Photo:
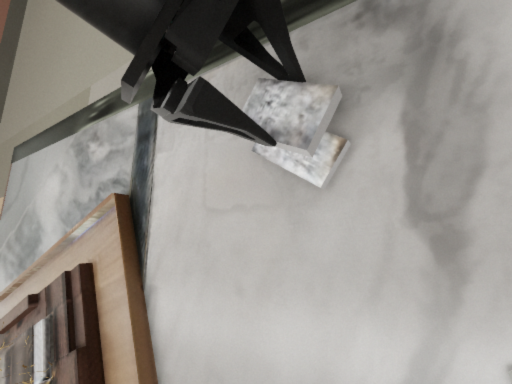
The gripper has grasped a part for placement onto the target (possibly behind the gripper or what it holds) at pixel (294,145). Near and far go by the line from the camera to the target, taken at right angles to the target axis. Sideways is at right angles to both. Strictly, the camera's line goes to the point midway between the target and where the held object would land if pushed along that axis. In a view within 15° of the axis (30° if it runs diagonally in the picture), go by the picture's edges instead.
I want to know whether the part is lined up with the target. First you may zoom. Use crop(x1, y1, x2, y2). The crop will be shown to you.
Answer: crop(190, 10, 400, 220)
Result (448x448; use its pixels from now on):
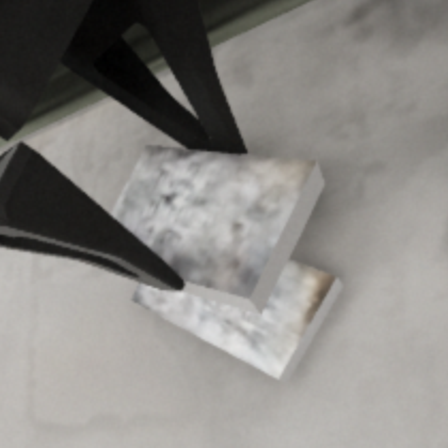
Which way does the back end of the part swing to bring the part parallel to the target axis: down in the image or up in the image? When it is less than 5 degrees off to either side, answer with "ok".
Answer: down
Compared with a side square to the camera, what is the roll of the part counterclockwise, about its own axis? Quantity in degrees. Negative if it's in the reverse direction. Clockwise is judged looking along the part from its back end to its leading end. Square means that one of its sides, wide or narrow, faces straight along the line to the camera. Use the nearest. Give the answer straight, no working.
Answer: 32.4
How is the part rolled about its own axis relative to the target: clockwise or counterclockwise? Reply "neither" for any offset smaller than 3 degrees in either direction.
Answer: counterclockwise
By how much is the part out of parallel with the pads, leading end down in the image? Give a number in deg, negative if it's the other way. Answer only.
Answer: -0.3
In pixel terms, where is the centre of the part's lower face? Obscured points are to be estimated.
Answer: (205, 231)
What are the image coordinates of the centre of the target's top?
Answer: (222, 289)
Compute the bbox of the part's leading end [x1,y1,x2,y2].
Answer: [106, 164, 325, 315]
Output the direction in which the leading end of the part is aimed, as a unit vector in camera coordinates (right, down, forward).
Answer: [0.50, 0.30, 0.81]
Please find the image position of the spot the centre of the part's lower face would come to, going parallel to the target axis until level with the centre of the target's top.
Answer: (229, 253)
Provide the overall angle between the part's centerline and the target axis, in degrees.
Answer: 8.0 degrees
